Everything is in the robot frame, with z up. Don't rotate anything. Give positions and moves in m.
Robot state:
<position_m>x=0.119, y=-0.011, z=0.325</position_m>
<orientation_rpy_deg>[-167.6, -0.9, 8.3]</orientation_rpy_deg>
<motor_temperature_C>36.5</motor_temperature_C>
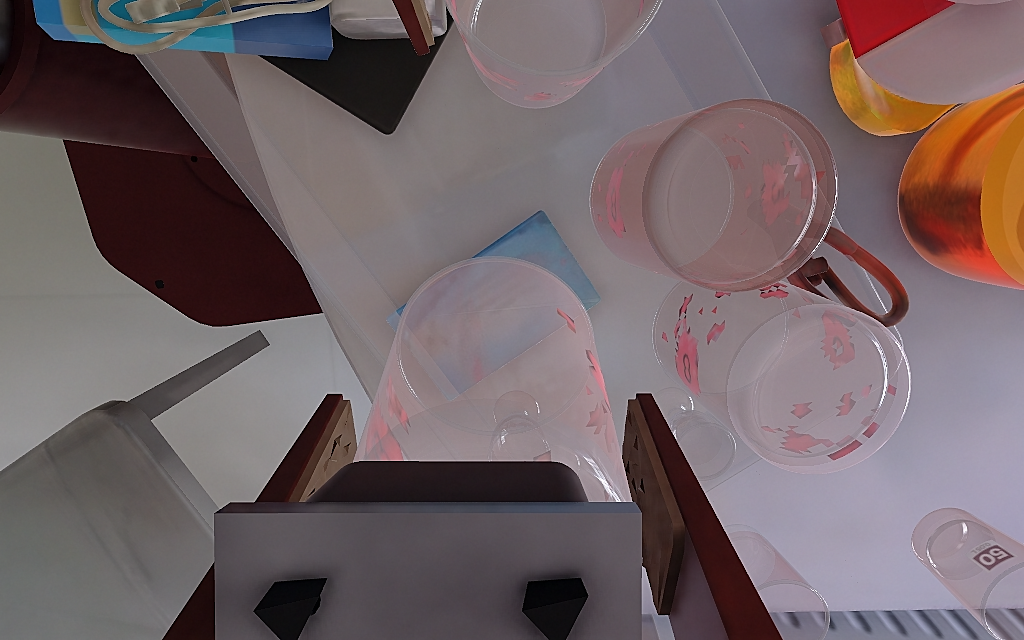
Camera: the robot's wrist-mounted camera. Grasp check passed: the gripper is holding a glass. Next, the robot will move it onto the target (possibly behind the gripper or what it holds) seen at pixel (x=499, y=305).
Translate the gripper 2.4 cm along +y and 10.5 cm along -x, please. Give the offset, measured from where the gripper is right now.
x=-0.105, y=0.024, z=0.000
